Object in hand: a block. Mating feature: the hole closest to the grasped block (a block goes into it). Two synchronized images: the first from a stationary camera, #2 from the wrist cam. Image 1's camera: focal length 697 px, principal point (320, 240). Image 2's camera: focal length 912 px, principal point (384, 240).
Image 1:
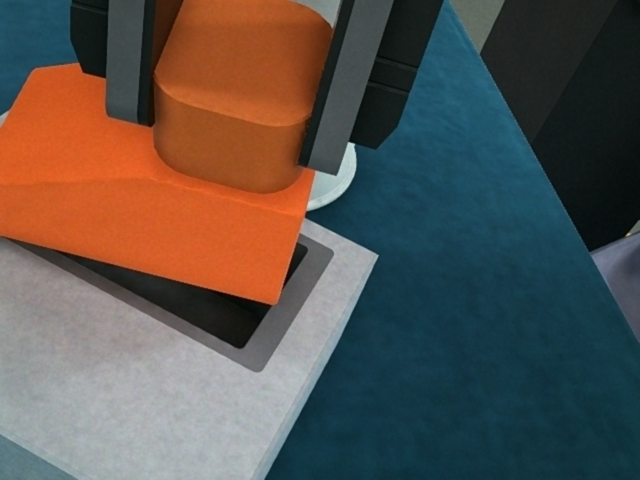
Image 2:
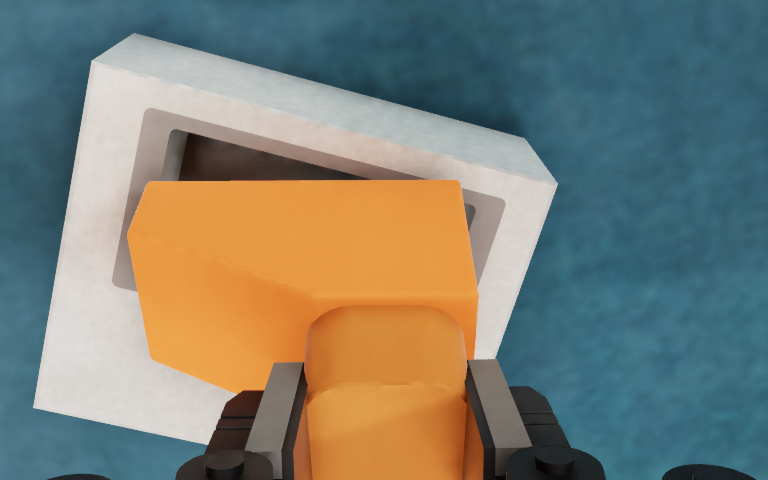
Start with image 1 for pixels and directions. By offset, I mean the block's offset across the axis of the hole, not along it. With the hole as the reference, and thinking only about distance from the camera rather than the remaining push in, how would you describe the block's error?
Further from the camera than the target
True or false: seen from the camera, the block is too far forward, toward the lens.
False
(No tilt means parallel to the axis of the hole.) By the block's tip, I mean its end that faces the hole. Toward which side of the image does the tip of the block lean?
Right
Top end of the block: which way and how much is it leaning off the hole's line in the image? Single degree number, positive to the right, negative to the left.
-4°
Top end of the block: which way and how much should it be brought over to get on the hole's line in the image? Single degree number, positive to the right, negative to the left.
4°
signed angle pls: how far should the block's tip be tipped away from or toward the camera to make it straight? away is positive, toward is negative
-13°
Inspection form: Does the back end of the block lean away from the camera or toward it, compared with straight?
The back end leans 13° toward the camera.
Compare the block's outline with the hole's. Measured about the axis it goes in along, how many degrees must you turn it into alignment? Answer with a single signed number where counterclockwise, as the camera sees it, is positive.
-16 degrees
